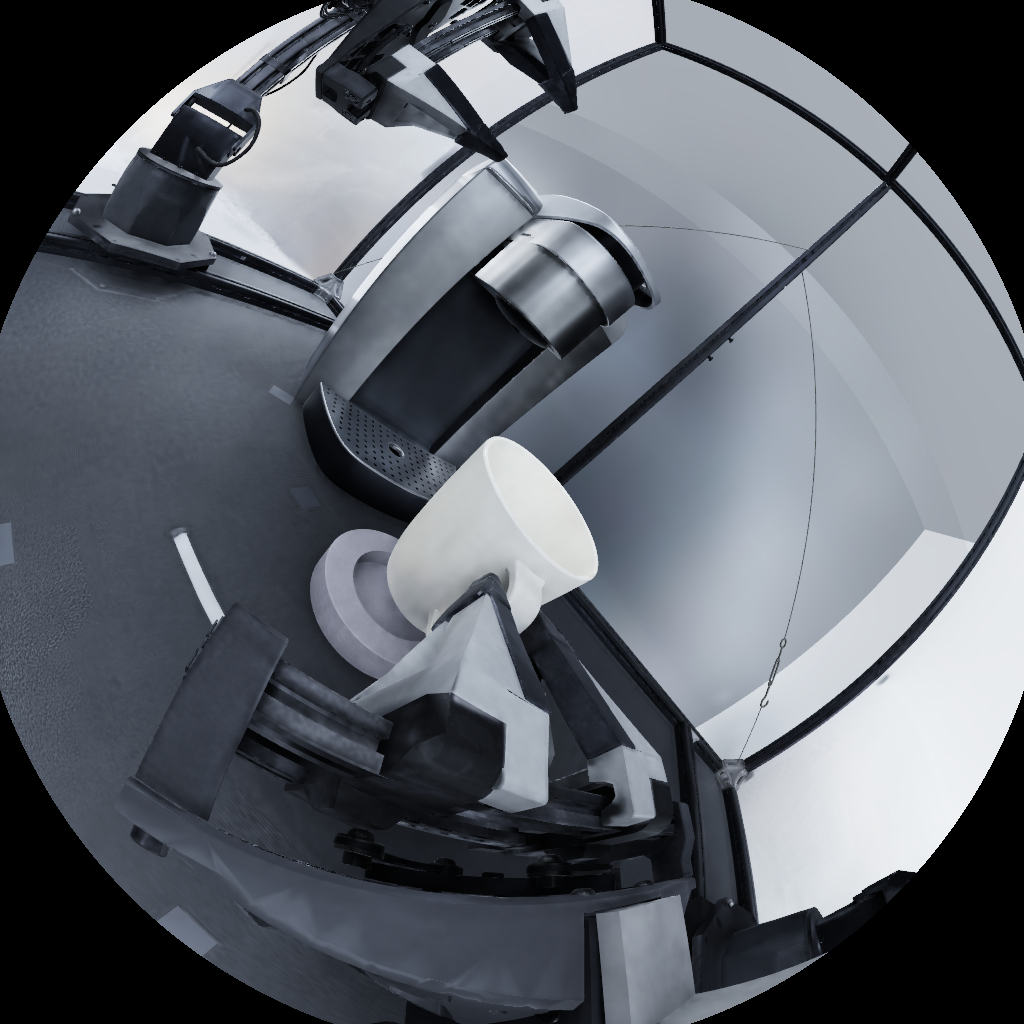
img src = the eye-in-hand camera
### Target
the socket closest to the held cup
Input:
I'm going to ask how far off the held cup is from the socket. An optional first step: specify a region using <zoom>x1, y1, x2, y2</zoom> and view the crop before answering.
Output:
<zoom>260, 390, 580, 710</zoom>
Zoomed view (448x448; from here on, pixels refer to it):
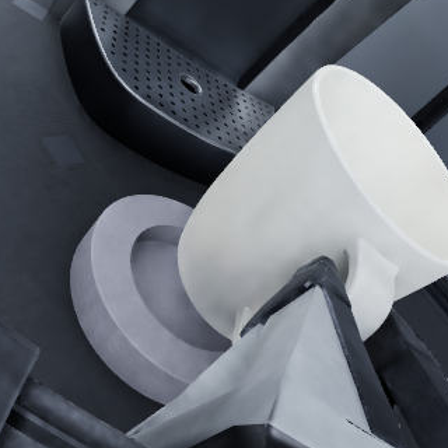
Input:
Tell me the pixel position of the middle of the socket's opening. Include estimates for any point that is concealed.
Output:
[194, 285]
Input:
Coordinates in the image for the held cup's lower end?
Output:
[237, 280]
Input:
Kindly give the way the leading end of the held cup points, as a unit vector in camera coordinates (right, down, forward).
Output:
[-0.73, 0.56, 0.41]
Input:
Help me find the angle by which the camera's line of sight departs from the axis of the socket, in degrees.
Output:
51 degrees
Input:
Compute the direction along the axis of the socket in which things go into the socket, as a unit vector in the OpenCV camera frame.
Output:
[-0.71, 0.63, 0.30]
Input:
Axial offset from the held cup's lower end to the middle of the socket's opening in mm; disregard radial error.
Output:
33.1 mm
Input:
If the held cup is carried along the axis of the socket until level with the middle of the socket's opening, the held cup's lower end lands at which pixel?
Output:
[192, 320]
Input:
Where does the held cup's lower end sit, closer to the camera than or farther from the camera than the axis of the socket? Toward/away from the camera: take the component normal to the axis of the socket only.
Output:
closer
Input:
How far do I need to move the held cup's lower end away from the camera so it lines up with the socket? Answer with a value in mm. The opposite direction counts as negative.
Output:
18.2
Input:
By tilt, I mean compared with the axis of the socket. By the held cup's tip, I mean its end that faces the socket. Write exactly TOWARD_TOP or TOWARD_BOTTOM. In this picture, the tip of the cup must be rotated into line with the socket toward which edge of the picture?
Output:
TOWARD_BOTTOM
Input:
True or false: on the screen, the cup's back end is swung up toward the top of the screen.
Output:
False
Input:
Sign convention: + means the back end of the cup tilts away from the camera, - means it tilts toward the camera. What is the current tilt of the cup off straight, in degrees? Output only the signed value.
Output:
-7
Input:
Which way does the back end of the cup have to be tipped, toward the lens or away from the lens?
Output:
Away from the lens
